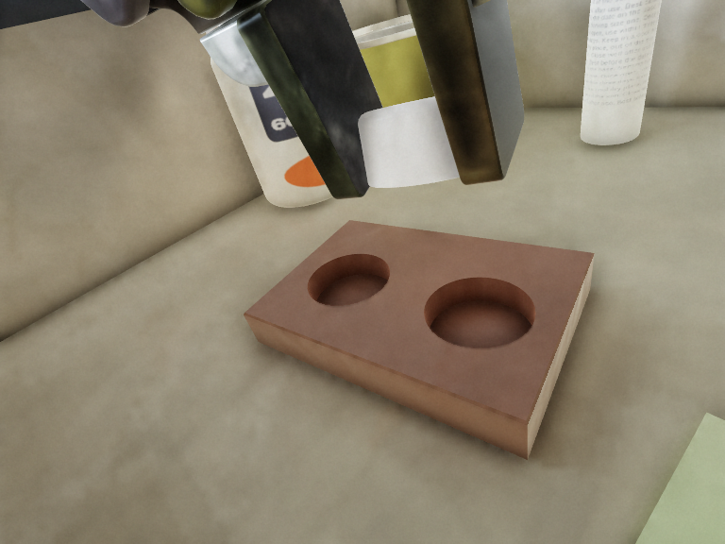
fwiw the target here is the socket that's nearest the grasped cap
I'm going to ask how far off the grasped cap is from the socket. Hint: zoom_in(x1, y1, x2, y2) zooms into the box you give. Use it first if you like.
zoom_in(290, 50, 690, 450)
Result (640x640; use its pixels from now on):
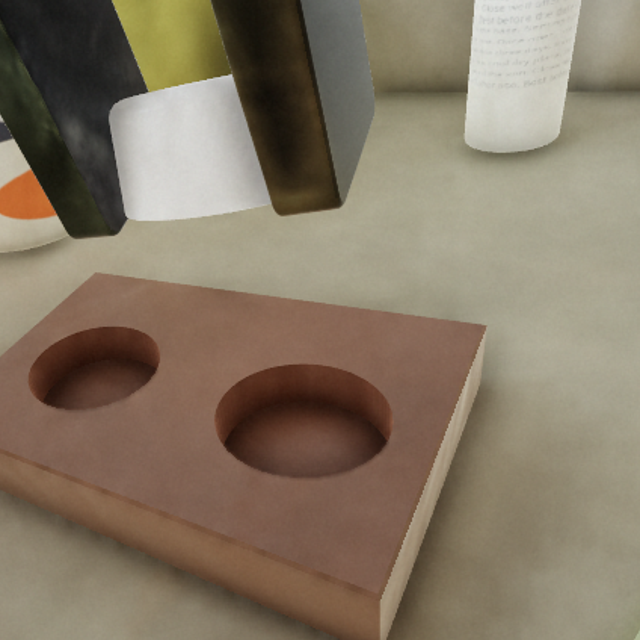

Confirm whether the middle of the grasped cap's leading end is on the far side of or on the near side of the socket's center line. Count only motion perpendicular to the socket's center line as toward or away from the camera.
far side

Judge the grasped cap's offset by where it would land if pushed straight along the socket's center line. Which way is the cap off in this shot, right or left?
It's off to the left.

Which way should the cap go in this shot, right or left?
It should go right.
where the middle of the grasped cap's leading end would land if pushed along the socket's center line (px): [250, 405]
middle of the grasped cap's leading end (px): [218, 199]
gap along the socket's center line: 35.5 mm

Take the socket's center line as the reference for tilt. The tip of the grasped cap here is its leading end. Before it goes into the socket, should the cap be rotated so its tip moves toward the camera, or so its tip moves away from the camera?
It should be rotated so its tip moves away from the camera.
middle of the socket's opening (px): [299, 415]
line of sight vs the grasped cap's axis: 82.2°
